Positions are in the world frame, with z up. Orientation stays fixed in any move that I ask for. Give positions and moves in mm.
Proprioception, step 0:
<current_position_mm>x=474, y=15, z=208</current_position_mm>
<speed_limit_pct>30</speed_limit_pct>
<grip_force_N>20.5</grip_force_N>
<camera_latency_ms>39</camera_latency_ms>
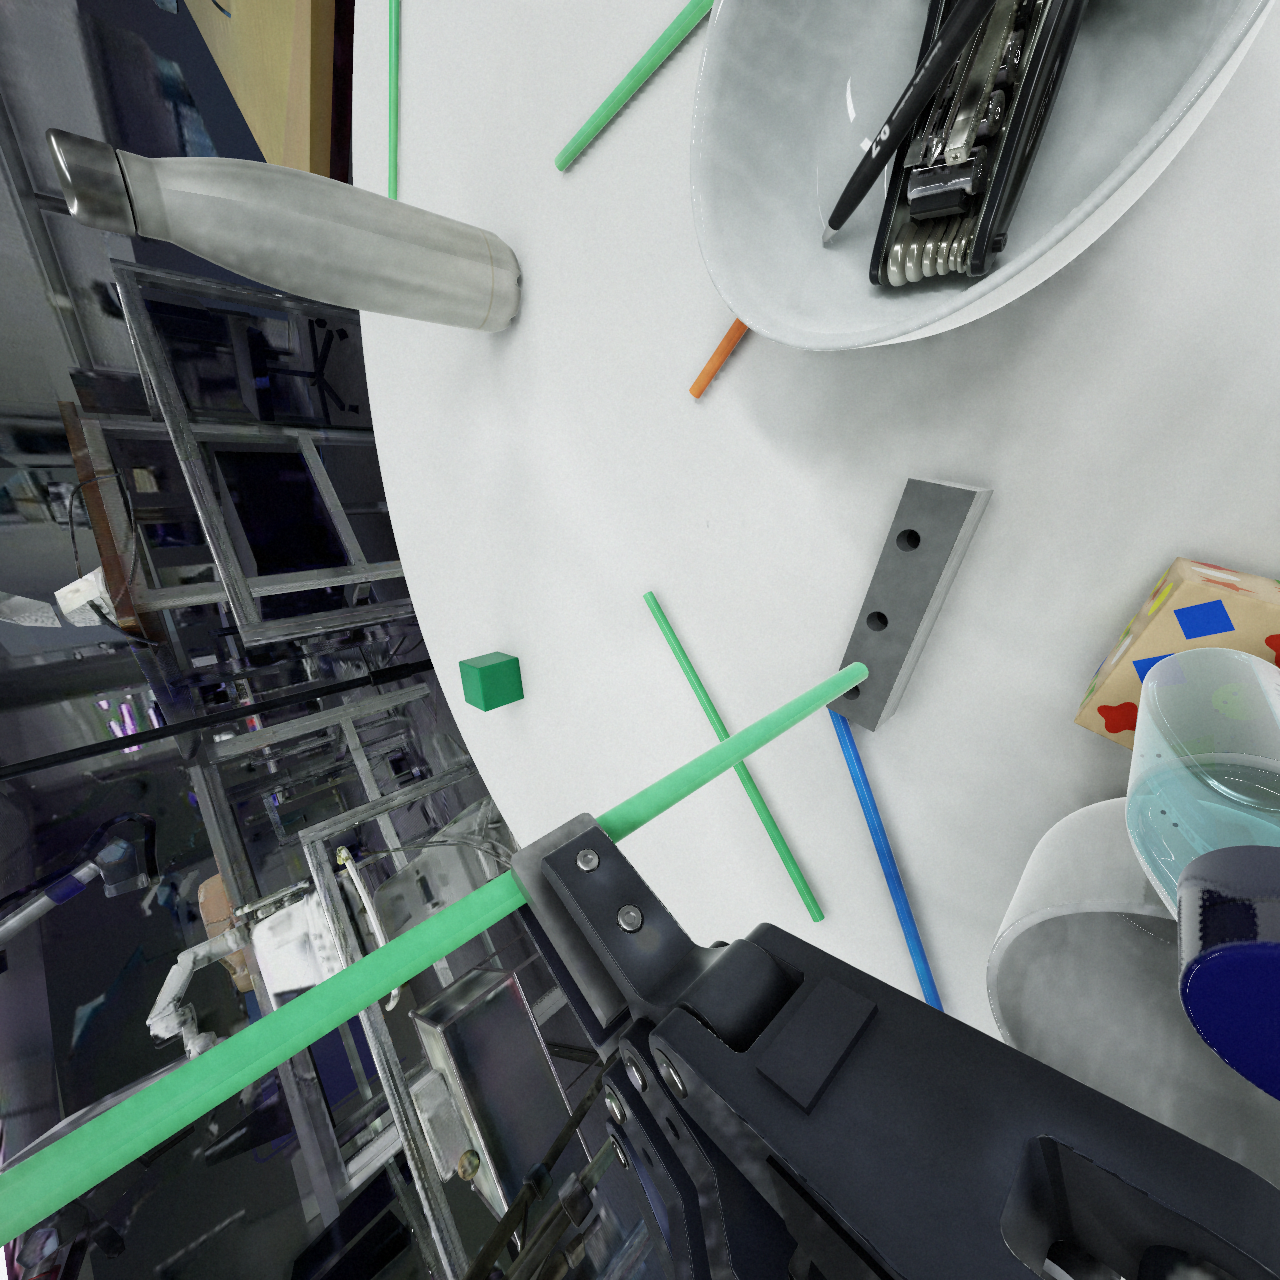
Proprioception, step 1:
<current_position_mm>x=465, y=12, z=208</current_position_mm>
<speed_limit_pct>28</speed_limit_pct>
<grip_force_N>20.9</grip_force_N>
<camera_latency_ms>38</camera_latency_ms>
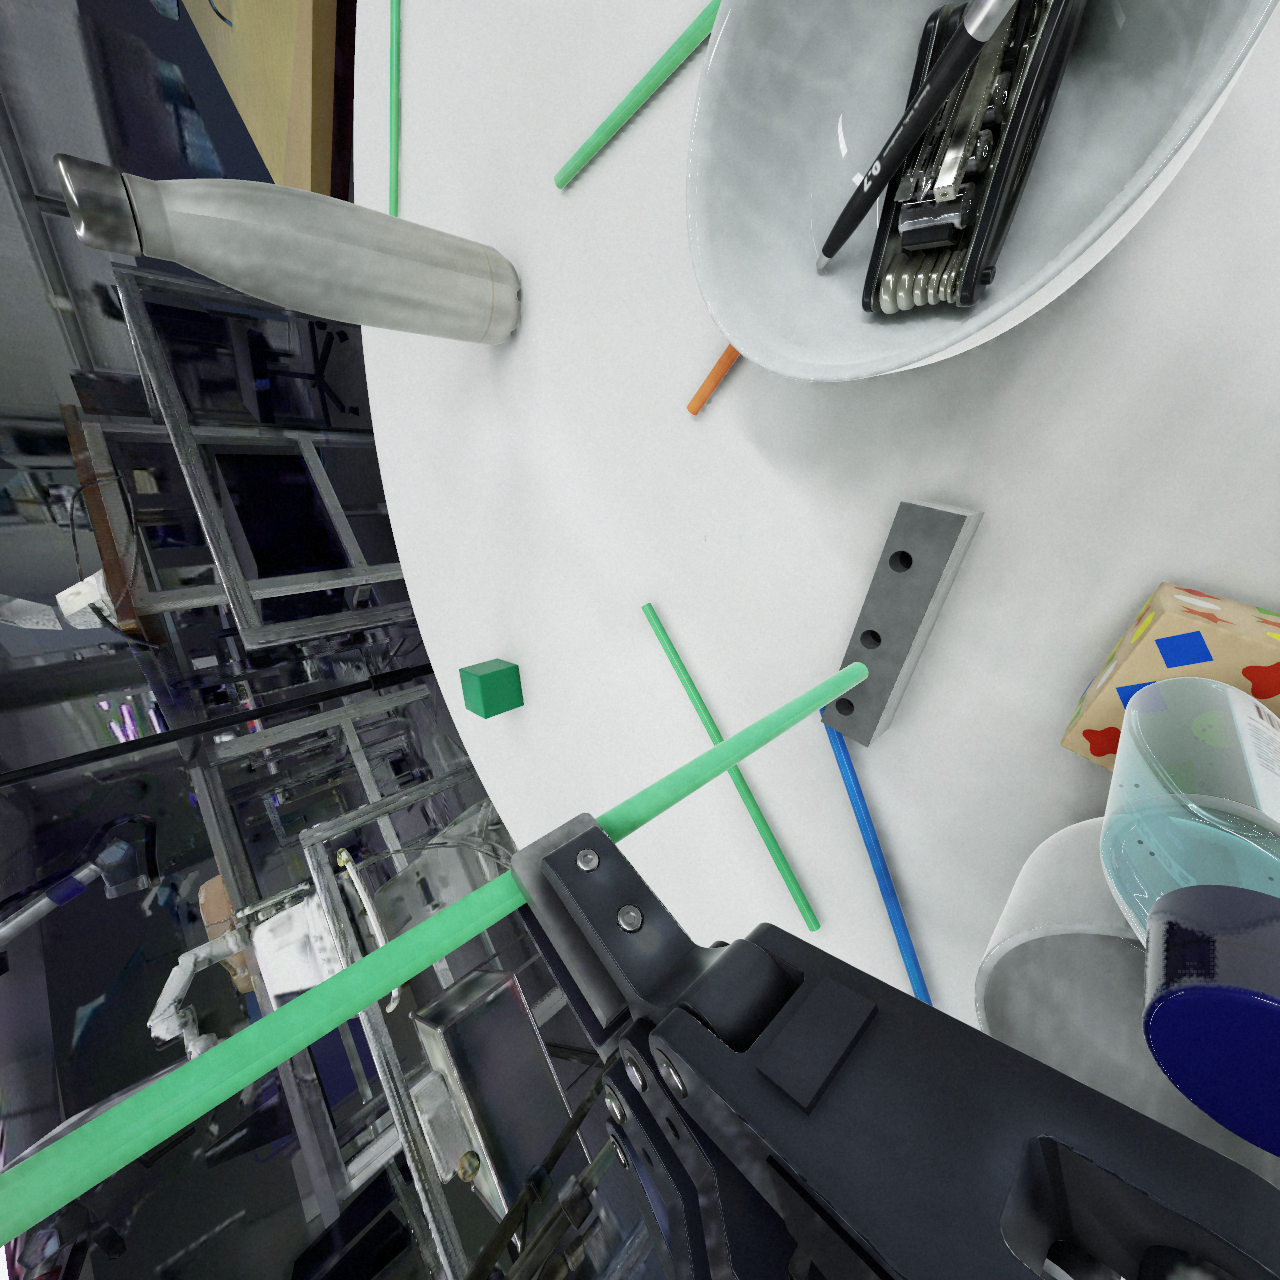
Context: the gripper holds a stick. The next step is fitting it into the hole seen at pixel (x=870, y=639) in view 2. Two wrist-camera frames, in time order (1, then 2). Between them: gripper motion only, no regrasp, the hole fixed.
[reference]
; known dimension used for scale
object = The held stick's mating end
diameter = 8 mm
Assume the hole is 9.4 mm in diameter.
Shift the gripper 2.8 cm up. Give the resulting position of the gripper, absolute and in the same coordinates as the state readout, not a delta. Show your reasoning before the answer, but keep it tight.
Now at x=465, y=12, z=208
Move by x=0, y=0, z=28
x: 465 + 0 = 465
y: 12 + 0 = 12
z: 208 + 28 = 236
Answer: x=465, y=12, z=236
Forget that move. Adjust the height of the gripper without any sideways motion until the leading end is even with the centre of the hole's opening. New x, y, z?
x=465, y=12, z=174
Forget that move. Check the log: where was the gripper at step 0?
x=474, y=15, z=208
